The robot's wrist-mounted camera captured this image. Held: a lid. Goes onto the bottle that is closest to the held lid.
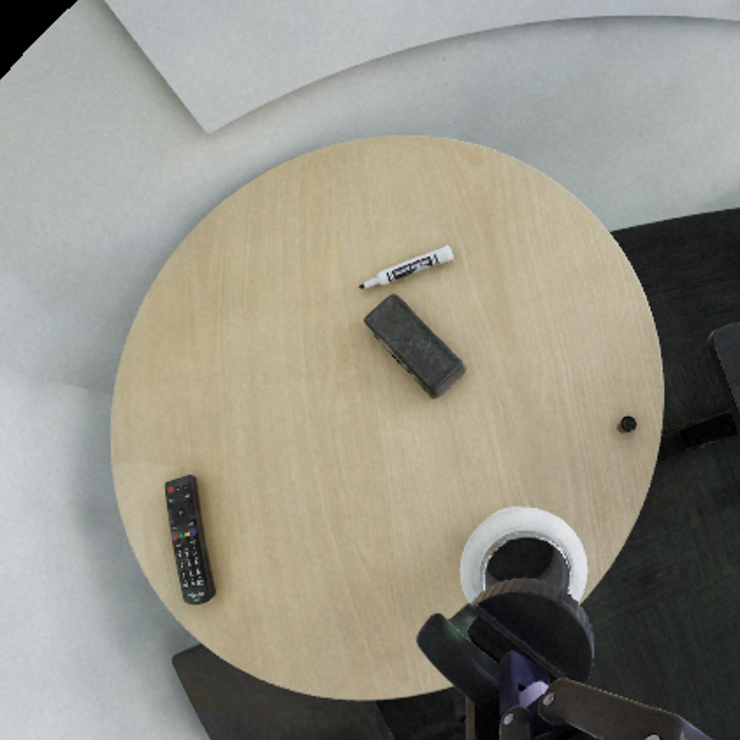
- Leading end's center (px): (526, 640)
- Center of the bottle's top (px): (526, 579)

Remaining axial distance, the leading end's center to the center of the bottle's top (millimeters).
Can't tell exactly from nearly end-on: probably 38 to 69 mm. A side view would settle it.
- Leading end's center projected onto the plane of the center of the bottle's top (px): (521, 614)
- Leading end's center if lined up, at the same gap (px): (533, 597)
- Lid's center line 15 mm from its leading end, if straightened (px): (528, 648)

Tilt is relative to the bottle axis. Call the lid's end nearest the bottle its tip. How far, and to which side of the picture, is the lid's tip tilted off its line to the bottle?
9° to the right

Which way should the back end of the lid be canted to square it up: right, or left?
It should be canted right.

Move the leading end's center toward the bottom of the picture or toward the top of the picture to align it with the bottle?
Up

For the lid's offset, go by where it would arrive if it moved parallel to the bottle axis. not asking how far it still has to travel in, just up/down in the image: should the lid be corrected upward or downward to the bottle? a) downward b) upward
b

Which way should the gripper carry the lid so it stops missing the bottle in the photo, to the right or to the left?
It should carry it to the right.

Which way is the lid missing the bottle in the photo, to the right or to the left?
It's missing it to the left.

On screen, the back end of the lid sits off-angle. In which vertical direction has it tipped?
Down

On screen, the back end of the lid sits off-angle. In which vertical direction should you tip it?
Up
